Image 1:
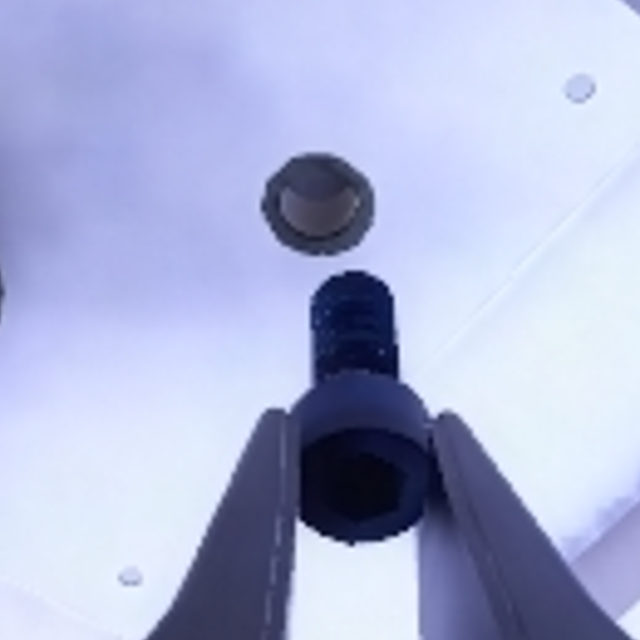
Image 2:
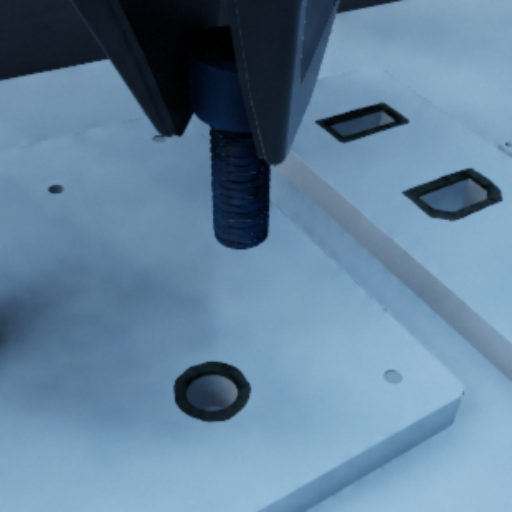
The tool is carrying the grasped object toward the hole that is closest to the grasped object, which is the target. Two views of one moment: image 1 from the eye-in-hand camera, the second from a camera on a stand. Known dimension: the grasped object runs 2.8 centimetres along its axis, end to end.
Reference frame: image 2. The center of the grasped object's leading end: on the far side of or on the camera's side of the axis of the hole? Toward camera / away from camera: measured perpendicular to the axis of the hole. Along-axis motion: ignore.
far side

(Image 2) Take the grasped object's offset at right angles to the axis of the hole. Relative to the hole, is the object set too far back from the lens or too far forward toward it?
Too far back from the lens, 4 mm.

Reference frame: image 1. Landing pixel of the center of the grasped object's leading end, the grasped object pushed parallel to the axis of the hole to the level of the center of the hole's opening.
(343, 159)

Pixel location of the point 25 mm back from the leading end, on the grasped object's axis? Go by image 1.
(360, 465)

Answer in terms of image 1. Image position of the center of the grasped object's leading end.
(352, 303)

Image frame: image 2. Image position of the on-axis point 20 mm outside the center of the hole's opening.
(209, 306)

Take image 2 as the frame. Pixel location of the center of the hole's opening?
(212, 390)

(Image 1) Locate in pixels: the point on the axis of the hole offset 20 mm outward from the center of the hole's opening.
(321, 296)

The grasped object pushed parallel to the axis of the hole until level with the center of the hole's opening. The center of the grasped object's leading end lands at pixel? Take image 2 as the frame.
(240, 371)

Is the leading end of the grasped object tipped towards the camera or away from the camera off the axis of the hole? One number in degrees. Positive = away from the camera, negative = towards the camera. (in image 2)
1

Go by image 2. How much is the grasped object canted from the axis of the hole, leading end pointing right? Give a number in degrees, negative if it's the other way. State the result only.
0

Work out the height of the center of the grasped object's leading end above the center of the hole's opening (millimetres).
31 mm

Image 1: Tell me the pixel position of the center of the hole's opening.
(318, 206)

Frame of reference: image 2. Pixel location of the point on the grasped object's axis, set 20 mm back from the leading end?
(240, 108)

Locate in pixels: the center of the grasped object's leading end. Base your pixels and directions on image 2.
(241, 232)

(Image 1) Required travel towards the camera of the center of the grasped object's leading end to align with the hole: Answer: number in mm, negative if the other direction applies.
-6
